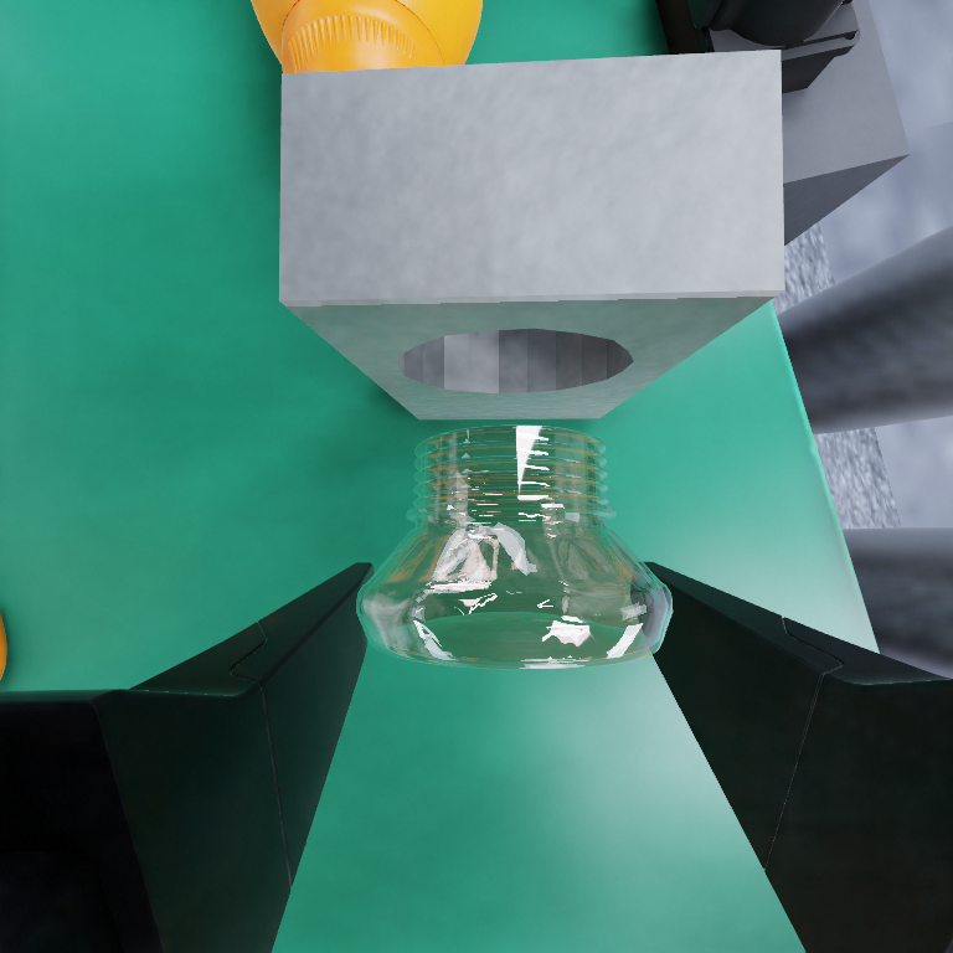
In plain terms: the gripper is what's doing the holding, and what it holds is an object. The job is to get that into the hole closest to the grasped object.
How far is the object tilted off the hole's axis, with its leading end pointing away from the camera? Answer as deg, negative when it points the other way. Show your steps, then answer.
Leading end at (508, 451)
30 mm back along its center line: (510, 582)
If it were straight, that would be at (509, 579)
The difference has a component of 4.6 px toward the camera
At about 0.91 px/mm, that's 4.6 / 0.91 = 5.1 mm
Its rear end leans asin(5.1 / 30) = 10° that way, so its leading end points away from the camera
=> 10
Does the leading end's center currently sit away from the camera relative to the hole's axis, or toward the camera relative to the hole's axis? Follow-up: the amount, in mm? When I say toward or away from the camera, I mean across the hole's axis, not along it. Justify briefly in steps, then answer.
Leading end at (508, 451), hole at (512, 369)
Gap along the axis ≈ 20.5 mm
Pushed straight in, it lands at (508, 365)
Its miss has a component of 4.4 px toward the camera
Scale that way ≈ 1.12 px/mm
Offset = 4.4 / 1.12 = 3.9 mm
=> Toward, 3.9 mm
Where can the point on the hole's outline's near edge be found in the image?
(512, 328)
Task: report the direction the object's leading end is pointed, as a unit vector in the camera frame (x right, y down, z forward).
[0.00, -0.98, 0.20]
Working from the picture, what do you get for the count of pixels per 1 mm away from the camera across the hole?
1.1
